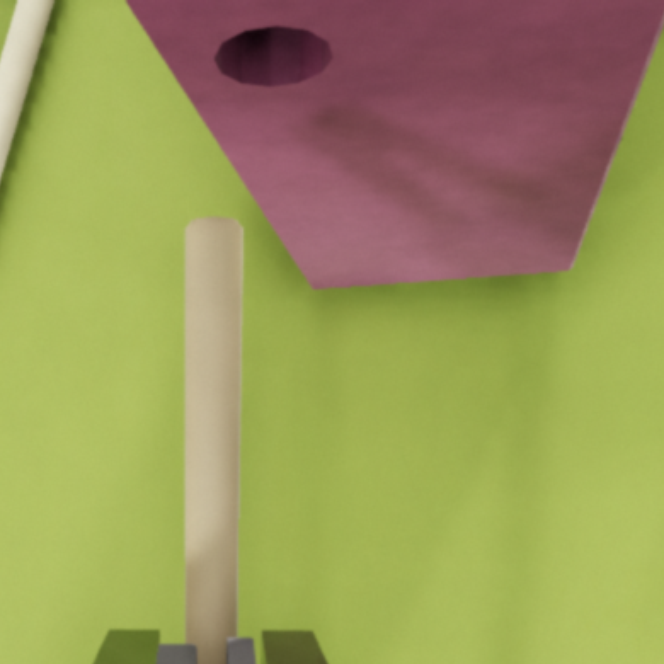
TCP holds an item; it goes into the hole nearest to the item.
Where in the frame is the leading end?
(214, 221)
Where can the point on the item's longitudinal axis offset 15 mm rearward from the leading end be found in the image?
(212, 435)
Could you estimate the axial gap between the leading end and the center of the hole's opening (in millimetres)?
9.9
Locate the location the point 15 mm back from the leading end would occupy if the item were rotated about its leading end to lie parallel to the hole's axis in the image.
(214, 434)
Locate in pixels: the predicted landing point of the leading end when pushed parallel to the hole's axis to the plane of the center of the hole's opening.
(214, 73)
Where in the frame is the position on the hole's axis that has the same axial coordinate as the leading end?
(272, 211)
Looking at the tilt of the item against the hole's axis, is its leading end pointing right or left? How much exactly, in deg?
1° right
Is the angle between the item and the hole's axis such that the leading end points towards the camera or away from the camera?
Towards
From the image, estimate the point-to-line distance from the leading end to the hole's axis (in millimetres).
4.5
